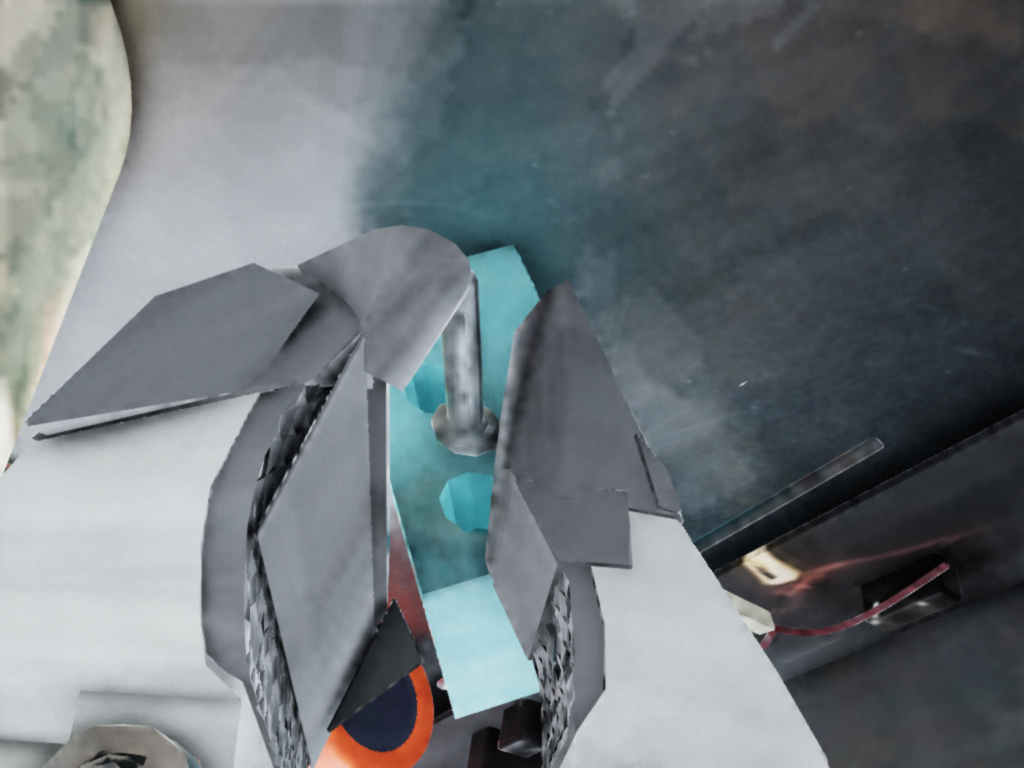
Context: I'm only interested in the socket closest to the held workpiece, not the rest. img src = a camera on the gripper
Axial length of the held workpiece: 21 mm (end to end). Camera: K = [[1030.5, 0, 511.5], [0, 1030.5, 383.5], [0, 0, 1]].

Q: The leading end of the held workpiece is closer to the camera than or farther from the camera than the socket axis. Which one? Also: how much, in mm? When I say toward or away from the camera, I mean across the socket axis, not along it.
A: 0 mm

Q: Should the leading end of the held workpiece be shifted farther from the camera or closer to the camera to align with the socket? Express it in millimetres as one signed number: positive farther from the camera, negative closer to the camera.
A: 0

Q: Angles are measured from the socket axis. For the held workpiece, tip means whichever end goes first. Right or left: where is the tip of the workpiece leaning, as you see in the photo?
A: left

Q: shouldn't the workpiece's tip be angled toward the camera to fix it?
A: no
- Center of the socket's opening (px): [477, 502]
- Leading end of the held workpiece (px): [466, 433]
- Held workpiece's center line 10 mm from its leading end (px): [462, 363]
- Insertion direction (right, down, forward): [0.07, 0.64, 0.76]
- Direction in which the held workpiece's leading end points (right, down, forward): [0.01, 0.75, 0.66]
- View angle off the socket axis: 34 deg
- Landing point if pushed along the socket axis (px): [478, 503]
